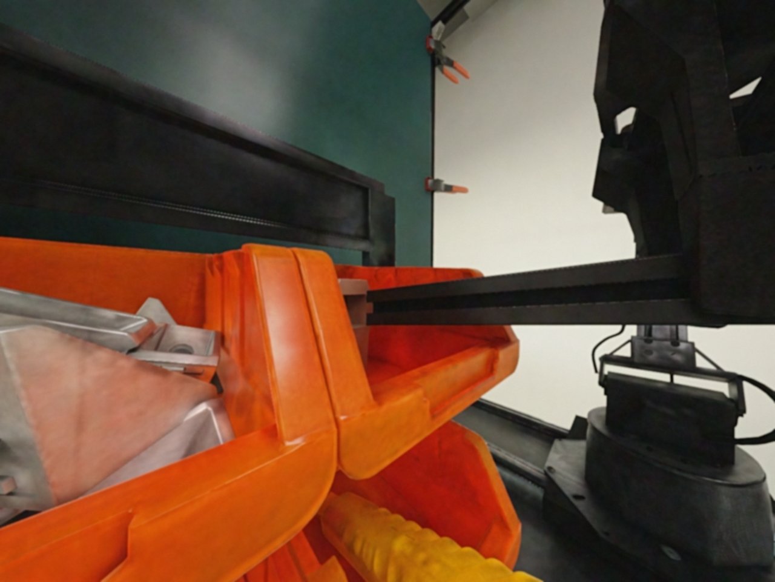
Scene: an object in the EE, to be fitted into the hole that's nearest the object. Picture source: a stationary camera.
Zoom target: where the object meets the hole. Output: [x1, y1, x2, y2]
[290, 210, 510, 430]
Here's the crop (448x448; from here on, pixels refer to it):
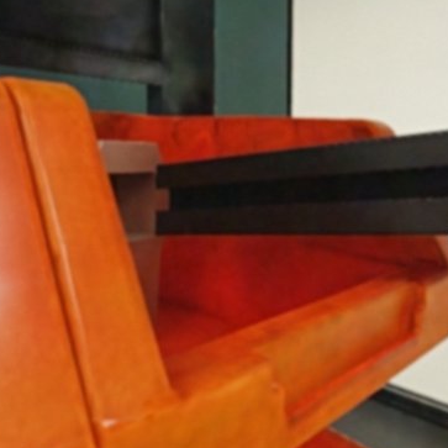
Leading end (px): (178, 201)
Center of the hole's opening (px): (131, 207)
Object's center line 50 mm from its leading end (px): (346, 192)
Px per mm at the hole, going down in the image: 3.3
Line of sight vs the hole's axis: 45°
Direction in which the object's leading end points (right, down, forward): [-0.80, 0.09, 0.59]
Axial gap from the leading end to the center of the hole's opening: 15 mm
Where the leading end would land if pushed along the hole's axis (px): (141, 198)
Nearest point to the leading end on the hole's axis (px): (168, 210)
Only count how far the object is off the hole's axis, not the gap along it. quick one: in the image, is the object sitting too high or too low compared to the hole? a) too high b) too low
a
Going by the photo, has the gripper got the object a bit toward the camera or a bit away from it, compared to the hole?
A bit away from the camera, 4 mm.
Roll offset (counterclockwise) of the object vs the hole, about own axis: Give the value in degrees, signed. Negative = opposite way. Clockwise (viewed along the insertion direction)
-7
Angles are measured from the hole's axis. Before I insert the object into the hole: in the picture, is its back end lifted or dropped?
Lifted
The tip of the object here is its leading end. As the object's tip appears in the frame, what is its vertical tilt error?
Tip tilted down
